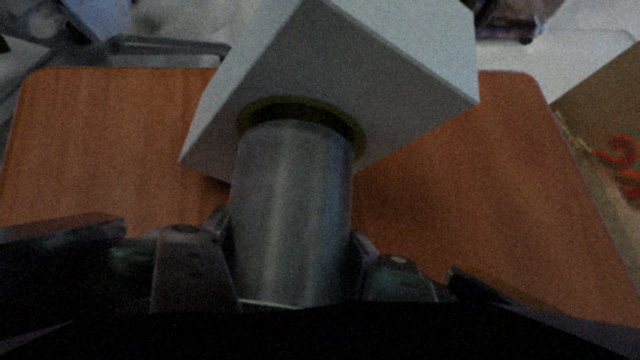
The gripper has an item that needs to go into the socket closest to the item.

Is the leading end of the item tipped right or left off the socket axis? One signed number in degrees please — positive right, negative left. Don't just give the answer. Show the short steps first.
Leading end at (296, 153)
50 mm back along its center line: (281, 284)
If it were straight, that would be at (271, 282)
The difference has a component of 9.3 px right
At about 3.08 px/mm, that's 9.3 / 3.08 = 3.0 mm
Its tail end leans asin(3.0 / 50) = 3° that way, so its leading end points left
Final answer: -3

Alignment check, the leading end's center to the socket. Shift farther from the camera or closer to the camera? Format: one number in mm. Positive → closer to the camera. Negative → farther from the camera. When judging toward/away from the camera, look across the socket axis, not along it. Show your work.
Leading end at (296, 153), socket at (300, 139)
Gap along the axis ≈ 8.6 mm
Pushed straight in, it lands at (300, 135)
Its miss has a component of 3.5 px closer to the camera
Scale that way ≈ 1.42 px/mm
Offset = 3.5 / 1.42 = 2.5 mm
Final answer: -2.5
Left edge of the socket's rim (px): (245, 128)
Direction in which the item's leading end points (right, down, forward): [0.08, -0.88, 0.47]
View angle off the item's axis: 59 degrees
